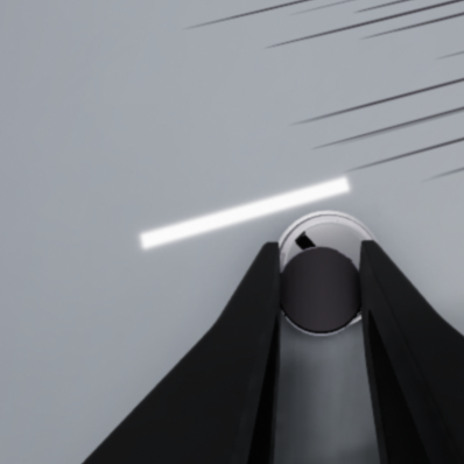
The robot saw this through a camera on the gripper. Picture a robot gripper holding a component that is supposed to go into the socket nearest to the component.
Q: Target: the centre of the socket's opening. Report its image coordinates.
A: [330, 267]
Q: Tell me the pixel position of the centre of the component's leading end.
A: [320, 291]
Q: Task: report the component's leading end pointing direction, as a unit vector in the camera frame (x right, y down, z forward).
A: [-0.01, 0.56, 0.83]
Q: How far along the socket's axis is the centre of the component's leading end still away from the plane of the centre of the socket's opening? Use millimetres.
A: Hard to tell when looking along the axis: about 0 to 10 mm. A look from the side would help.
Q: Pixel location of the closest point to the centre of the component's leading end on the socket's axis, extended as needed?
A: [331, 267]
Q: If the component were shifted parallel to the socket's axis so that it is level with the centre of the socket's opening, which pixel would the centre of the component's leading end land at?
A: [319, 290]
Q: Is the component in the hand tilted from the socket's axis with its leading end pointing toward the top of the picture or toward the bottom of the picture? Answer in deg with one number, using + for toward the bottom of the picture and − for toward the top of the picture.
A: +18
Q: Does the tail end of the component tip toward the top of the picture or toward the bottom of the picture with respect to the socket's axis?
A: up
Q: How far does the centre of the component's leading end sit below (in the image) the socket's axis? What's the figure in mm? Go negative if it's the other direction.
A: +5.5
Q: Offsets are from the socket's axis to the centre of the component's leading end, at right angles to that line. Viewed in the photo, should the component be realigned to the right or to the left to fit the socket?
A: Right
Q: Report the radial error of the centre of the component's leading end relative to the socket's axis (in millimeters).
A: 6.2 mm
